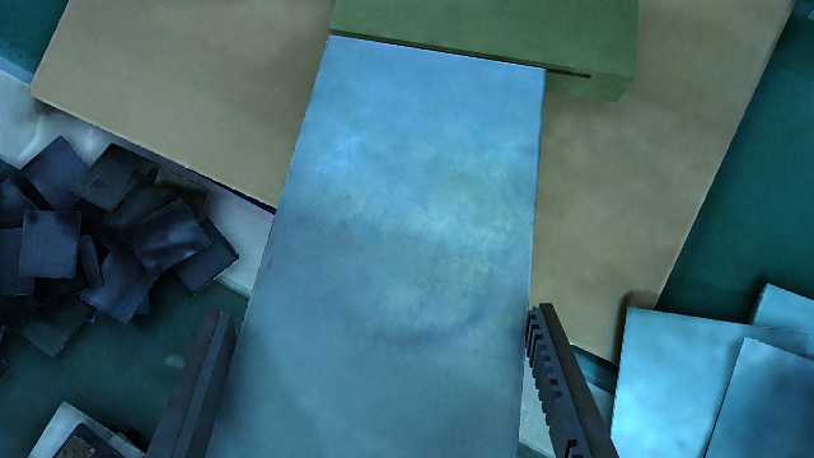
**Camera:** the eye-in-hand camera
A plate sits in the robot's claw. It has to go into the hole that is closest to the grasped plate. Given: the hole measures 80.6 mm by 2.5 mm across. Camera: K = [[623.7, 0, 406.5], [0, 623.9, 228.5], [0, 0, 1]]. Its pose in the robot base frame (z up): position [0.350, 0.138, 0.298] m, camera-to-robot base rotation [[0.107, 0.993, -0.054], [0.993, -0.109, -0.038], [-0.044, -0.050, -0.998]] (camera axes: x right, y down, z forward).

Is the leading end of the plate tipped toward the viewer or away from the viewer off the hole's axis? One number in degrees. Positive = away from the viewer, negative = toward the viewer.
8
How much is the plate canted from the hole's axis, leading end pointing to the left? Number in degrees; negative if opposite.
0
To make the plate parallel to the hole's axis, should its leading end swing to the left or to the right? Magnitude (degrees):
0 deg
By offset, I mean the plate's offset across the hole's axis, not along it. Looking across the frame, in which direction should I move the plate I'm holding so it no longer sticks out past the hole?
To the right.
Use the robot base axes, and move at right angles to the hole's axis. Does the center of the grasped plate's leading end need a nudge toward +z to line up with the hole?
no
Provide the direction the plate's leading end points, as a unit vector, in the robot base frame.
[-0.87, 0.24, -0.43]
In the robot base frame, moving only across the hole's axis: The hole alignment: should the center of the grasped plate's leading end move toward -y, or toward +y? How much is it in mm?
+y, 15.6 mm
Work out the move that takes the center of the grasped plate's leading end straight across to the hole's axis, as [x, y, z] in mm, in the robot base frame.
[5.8, 15.6, -4.6]
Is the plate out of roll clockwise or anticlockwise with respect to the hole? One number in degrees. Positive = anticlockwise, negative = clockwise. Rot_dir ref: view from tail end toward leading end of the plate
0
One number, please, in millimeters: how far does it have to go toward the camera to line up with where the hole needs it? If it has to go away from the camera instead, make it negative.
-4.6 mm
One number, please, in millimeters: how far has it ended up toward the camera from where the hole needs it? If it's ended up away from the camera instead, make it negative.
+4.6 mm
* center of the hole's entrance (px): (482, 59)
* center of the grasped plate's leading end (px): (437, 52)
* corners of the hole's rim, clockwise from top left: (374, 40), (592, 74), (589, 78), (374, 44)
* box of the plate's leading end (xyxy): [329, 34, 546, 70]
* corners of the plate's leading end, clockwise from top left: (329, 34), (546, 68), (545, 70), (329, 36)
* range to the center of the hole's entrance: 24.0 cm
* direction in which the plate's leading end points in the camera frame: [0.16, -0.87, 0.46]
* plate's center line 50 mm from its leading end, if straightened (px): (414, 176)
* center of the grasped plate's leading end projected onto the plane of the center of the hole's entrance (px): (438, 44)
